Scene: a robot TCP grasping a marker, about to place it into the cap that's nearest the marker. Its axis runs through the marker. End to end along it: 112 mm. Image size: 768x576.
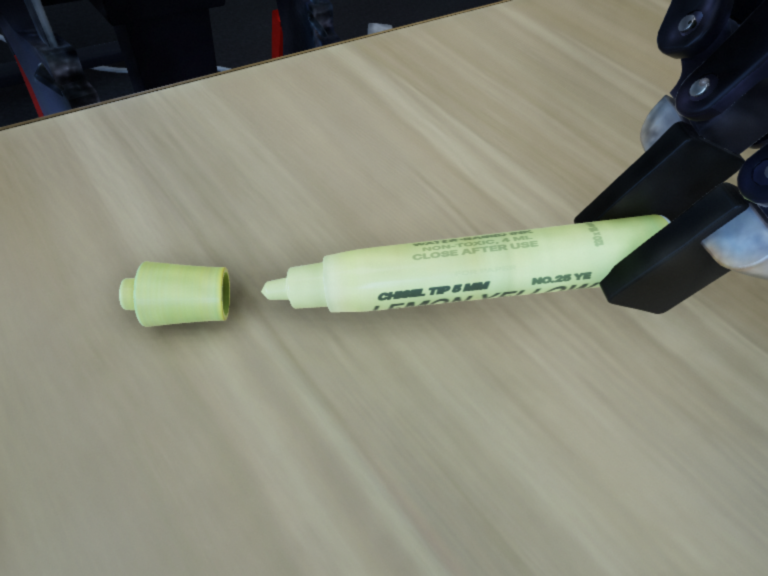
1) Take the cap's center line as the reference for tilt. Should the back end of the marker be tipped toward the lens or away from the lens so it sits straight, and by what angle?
Away from the lens, 12°
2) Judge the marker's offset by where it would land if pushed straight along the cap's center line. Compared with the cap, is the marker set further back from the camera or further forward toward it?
Further forward
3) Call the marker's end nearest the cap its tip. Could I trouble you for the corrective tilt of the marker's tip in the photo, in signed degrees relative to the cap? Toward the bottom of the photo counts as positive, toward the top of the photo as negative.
-6°
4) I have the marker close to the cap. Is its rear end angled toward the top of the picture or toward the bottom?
Top
